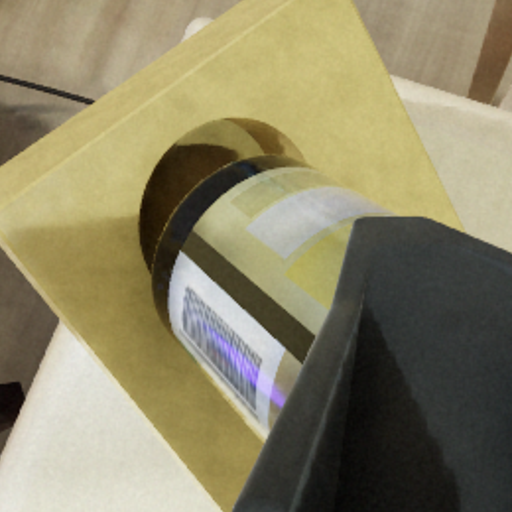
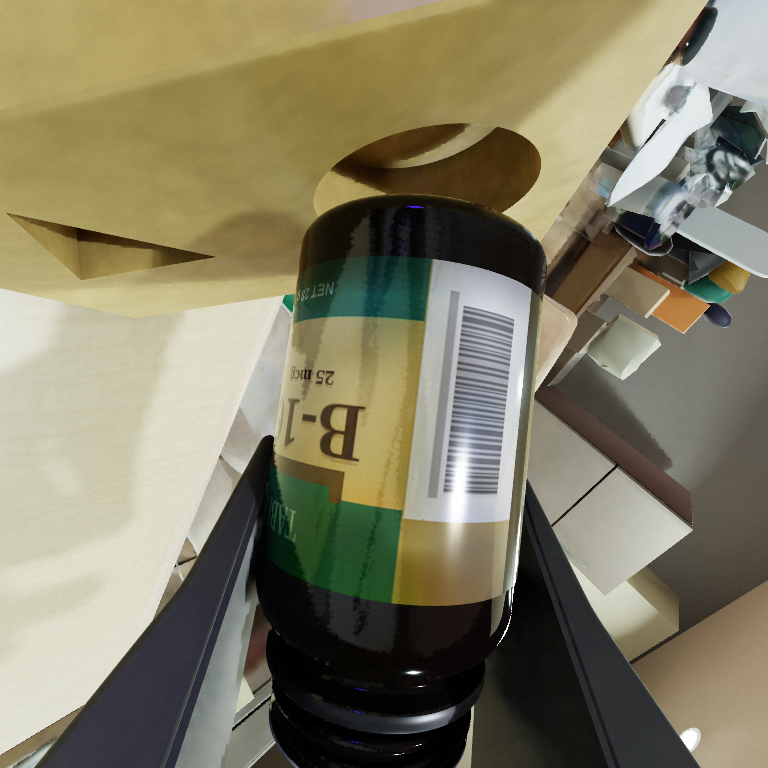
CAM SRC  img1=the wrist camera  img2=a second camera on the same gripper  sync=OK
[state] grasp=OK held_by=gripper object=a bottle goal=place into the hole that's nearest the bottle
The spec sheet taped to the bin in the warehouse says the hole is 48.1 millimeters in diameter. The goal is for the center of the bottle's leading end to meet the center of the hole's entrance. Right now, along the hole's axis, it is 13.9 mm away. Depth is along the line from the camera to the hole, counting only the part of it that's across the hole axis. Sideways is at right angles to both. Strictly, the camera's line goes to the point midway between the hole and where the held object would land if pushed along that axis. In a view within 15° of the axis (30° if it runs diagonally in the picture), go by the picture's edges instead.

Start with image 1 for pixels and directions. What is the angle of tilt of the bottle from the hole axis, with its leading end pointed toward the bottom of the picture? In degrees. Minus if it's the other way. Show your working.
Leading end at (245, 251)
20 mm back along its center line: (296, 292)
If it were straight, that would be at (293, 270)
The difference has a component of 19.9 px toward the bottom of the picture
At about 5.09 px/mm, that's 19.9 / 5.09 = 3.9 mm
Its back end leans asin(3.9 / 20) = 11° that way, so its leading end points toward the top of the picture
So: -11

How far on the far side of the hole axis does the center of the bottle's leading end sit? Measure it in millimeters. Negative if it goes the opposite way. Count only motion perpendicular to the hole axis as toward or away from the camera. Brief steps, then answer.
Image 1: leading end at (245, 251), hole at (234, 217)
Image 2: leading end at (422, 251), hole at (424, 198)
Let g be the gap along the axis, d the offset away from image 1's camera, and s the offset downward in image 1
s ≈ 6.5 mm
In image 1 it looks 4.6 mm out along the axis: 0.49 g + 0.87 d - 0.03 s = 4.6
In image 2 it looks 9.7 mm out along the axis: 0.9 g + 0.23 d - 0.36 s = 9.7
Solving: g = 14.0 mm, d = -2.4 mm
So: -2.4

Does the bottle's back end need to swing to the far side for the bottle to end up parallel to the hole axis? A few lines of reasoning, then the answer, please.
Leading end at (245, 251)
20 mm back along its center line: (296, 292)
If it were straight, that would be at (293, 270)
The difference has a component of 11.3 px to the far side
At about 4.08 px/mm, that's 11.3 / 4.08 = 2.8 mm
Its back end leans asin(2.8 / 20) = 8° that way, so its leading end points to the near side
So: no
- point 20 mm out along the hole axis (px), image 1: (277, 231)
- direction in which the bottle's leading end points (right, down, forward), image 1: [-0.57, -0.31, 0.76]
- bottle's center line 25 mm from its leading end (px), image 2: (408, 373)
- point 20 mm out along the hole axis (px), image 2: (434, 288)
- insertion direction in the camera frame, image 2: [-0.11, -0.99, 0.02]
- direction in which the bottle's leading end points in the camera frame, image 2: [0.12, -0.99, 0.08]
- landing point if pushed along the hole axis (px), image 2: (414, 184)
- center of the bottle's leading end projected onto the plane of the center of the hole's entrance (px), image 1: (217, 240)
